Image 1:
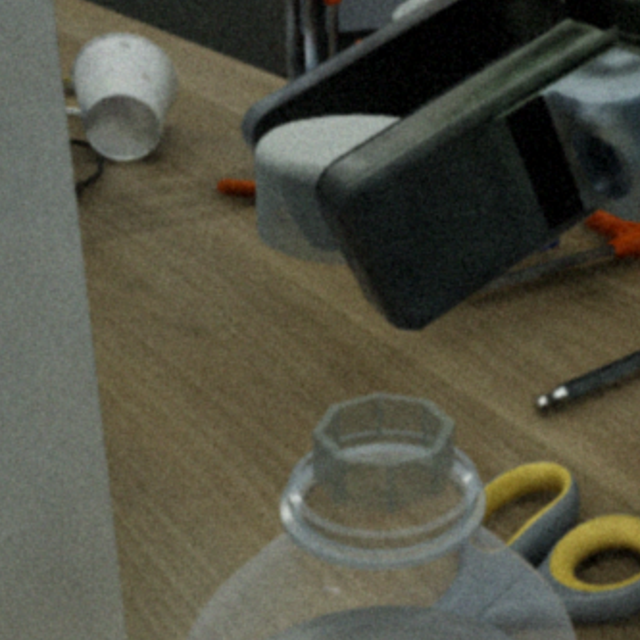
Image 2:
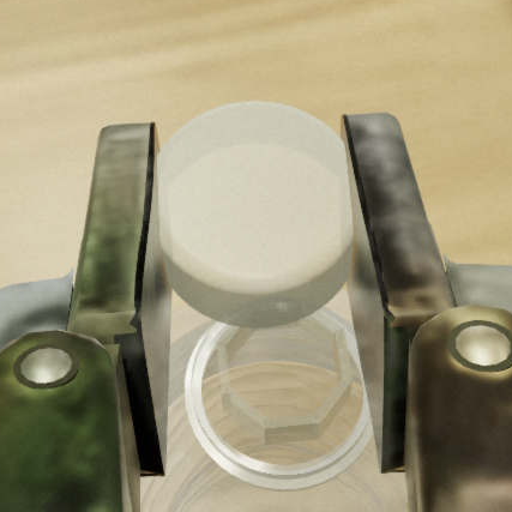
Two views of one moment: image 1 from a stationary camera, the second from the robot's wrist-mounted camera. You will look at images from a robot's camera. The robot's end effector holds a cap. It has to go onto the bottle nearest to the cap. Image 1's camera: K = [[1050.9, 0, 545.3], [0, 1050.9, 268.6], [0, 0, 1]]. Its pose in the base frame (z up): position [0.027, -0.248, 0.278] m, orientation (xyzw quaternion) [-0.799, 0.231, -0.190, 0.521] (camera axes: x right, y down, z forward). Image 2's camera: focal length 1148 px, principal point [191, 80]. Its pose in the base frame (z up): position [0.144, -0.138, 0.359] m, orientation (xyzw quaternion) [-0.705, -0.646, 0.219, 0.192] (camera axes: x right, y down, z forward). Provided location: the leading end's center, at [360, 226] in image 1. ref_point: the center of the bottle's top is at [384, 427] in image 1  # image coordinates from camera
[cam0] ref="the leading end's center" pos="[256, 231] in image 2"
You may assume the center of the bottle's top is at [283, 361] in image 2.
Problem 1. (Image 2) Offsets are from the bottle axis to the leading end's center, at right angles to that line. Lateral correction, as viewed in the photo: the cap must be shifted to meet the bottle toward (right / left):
Right

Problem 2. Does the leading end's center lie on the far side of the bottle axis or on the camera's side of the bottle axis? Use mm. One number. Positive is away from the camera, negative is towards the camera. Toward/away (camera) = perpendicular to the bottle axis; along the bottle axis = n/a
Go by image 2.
4.7

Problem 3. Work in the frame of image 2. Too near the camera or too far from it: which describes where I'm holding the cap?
Too far from it.

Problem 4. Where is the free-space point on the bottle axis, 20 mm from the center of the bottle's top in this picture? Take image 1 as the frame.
[385, 300]

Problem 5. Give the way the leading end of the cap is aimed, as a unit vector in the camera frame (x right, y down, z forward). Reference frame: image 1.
[-0.06, 0.92, 0.40]

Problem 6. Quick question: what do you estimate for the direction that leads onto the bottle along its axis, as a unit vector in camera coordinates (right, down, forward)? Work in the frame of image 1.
[-0.06, 0.92, 0.38]

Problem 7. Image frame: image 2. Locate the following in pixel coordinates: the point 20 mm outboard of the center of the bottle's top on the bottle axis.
[284, 306]

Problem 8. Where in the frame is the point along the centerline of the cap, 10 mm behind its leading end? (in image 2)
[254, 191]

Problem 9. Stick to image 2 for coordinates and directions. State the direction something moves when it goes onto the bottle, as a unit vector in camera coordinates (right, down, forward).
[0.06, 0.55, 0.83]

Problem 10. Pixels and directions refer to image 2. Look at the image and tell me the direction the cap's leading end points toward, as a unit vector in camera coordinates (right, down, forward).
[0.07, 0.56, 0.82]

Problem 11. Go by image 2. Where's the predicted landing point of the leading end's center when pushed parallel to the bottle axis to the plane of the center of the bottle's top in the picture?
[259, 329]

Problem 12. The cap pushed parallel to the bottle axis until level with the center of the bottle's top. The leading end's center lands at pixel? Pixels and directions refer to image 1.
[361, 446]

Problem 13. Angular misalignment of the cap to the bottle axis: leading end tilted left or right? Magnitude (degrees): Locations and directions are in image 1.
0 degrees

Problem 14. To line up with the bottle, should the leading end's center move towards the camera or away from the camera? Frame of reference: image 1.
away

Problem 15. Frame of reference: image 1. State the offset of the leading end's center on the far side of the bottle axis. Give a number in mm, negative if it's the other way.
-4.9
